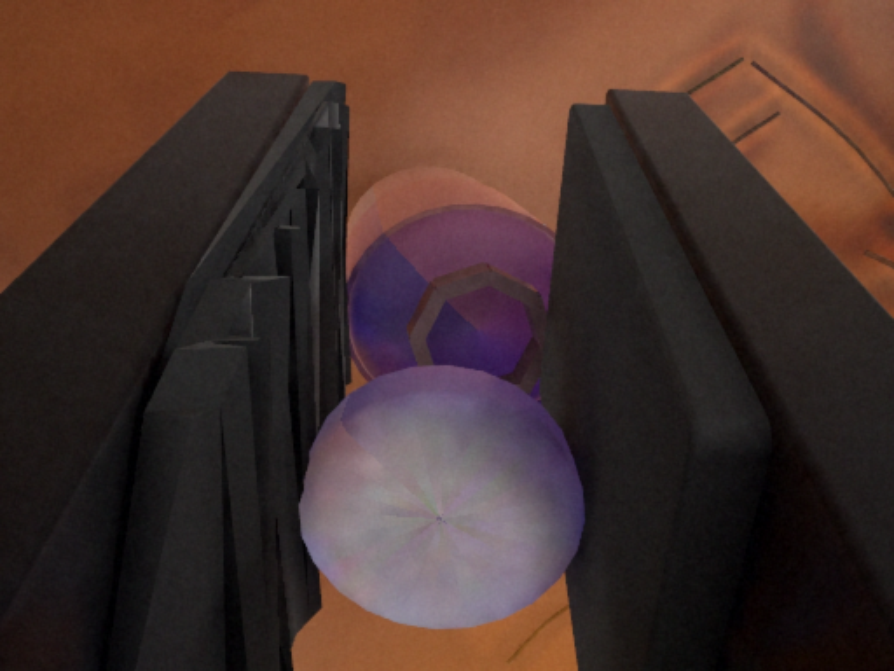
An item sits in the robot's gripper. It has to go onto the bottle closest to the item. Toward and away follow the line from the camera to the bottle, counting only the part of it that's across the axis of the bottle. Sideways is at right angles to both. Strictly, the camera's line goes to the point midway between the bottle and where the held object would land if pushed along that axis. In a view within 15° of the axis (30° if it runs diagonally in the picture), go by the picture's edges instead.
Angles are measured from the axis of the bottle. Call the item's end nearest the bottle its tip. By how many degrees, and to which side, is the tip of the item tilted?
5° to the right
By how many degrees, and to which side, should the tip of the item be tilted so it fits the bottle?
5° to the left
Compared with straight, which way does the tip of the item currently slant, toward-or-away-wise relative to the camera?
Away from the camera
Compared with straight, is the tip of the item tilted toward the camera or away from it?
The tip is tilted 4° away from the camera.
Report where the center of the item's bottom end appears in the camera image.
(442, 473)
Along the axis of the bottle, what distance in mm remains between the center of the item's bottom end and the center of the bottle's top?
23.2 mm
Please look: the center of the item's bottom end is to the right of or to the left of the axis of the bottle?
left
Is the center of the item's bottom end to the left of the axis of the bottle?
yes
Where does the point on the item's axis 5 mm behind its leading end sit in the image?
(441, 503)
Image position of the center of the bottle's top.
(483, 343)
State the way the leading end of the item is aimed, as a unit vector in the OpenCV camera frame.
[0.00, -0.23, 0.97]
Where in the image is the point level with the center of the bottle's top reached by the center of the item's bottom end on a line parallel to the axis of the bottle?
(415, 371)
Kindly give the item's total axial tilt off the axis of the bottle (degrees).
7 degrees
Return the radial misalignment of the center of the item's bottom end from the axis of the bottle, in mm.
6.8 mm
